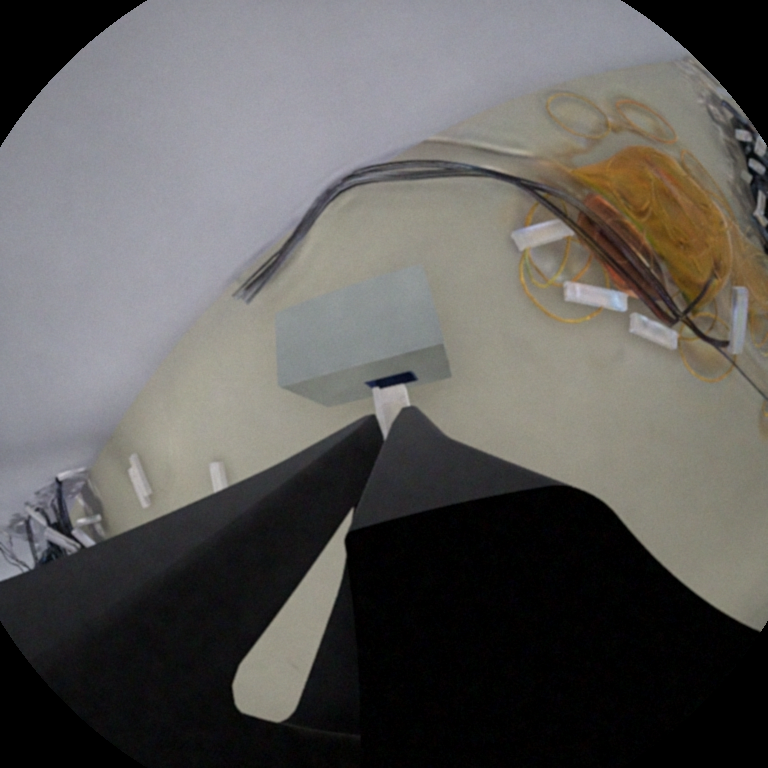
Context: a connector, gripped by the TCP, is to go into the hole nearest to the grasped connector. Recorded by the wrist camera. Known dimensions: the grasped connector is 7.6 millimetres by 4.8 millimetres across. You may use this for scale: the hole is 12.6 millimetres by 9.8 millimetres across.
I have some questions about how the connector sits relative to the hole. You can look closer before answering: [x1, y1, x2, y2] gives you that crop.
[290, 320, 420, 450]
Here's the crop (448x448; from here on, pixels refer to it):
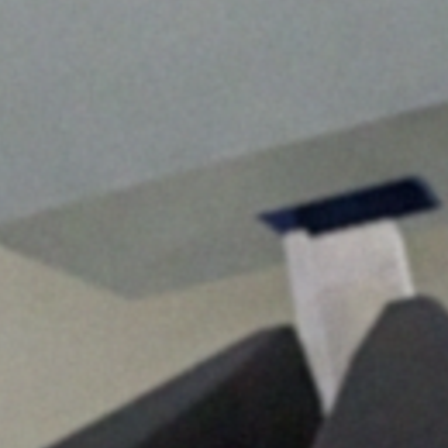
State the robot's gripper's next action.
Twist the connector 3 deg anticlockwise, as seen from its rear end. Move the connector 11.1 mm further from the camera. Then push it straight in.
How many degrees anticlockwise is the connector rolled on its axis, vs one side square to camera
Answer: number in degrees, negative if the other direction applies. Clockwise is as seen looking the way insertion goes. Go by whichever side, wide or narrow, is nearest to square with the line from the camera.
9
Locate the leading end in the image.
x=342, y=231
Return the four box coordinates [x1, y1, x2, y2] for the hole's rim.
[262, 175, 436, 242]
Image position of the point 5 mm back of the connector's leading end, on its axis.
x=354, y=298
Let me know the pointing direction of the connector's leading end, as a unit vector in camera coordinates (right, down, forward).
[-0.17, -0.93, 0.32]
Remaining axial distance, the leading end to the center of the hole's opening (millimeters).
4.8 mm
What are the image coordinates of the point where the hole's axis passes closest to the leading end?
x=363, y=267
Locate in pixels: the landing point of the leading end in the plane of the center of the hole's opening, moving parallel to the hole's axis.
x=330, y=168
